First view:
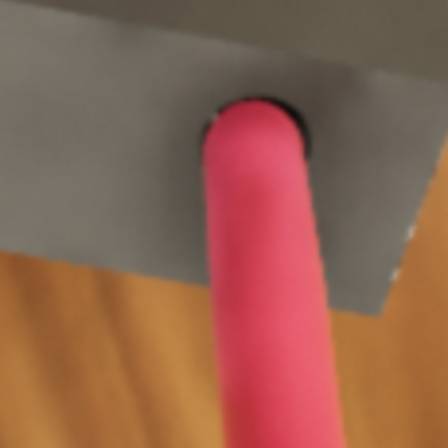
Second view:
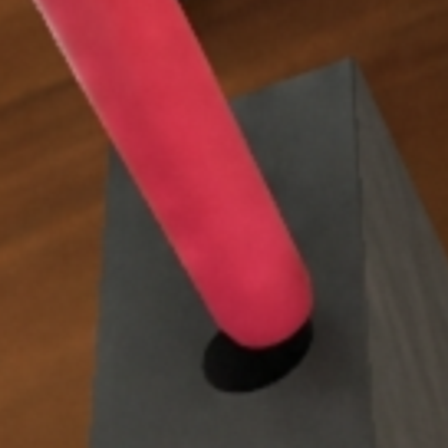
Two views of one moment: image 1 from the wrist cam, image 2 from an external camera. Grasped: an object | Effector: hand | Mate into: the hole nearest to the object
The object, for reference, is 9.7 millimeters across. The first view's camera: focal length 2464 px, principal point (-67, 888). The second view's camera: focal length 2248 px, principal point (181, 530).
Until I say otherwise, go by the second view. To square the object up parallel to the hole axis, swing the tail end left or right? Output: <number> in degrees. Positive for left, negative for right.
1
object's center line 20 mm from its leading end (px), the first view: (263, 252)
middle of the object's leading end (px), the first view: (250, 132)
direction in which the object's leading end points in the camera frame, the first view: [0.03, -0.73, 0.68]
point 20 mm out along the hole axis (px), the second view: (161, 179)
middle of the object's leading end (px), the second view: (274, 322)
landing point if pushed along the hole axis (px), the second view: (280, 332)
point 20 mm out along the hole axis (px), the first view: (266, 270)

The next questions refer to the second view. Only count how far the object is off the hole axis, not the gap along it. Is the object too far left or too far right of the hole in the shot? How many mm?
Right, 2.4 mm

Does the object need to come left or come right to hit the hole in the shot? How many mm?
Left, 2.4 mm
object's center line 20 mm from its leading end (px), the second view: (184, 149)
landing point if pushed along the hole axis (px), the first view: (249, 124)
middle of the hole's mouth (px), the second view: (257, 347)
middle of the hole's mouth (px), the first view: (254, 147)

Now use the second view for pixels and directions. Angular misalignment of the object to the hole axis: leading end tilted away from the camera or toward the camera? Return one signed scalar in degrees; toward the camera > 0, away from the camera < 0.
0
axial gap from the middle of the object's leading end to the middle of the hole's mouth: 1.3 mm

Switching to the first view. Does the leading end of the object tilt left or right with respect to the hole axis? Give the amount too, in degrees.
0 deg
